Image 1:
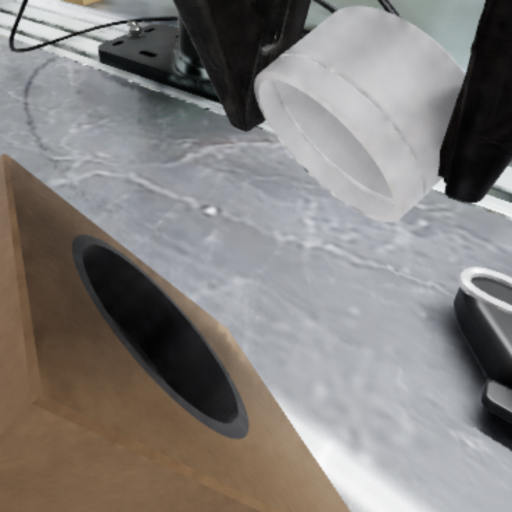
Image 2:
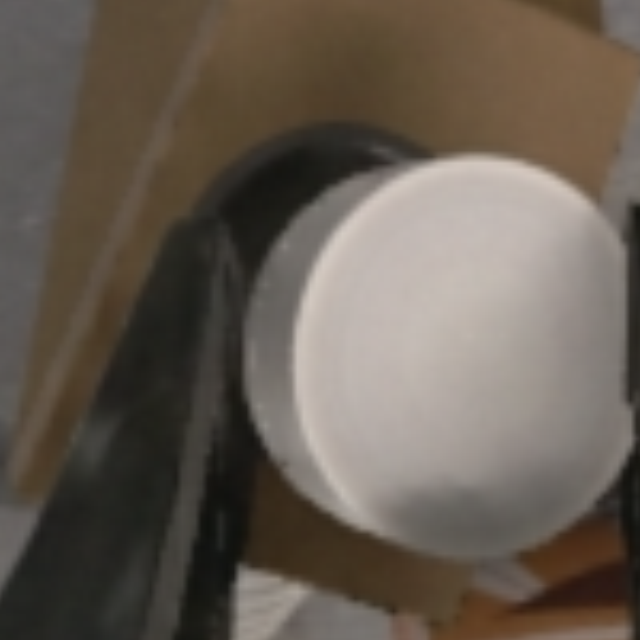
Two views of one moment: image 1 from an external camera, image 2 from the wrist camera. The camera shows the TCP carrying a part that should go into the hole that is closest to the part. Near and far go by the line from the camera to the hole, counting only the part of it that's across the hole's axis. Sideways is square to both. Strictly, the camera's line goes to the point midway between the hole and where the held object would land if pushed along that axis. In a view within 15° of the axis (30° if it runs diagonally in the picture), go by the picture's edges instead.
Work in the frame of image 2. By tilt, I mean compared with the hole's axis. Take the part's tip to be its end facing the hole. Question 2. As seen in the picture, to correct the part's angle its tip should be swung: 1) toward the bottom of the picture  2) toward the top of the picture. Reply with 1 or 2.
2
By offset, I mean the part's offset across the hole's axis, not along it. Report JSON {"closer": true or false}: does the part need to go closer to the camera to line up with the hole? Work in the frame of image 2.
{"closer": false}
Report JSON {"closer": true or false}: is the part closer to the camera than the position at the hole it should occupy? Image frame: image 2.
{"closer": true}
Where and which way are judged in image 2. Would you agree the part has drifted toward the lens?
Yes
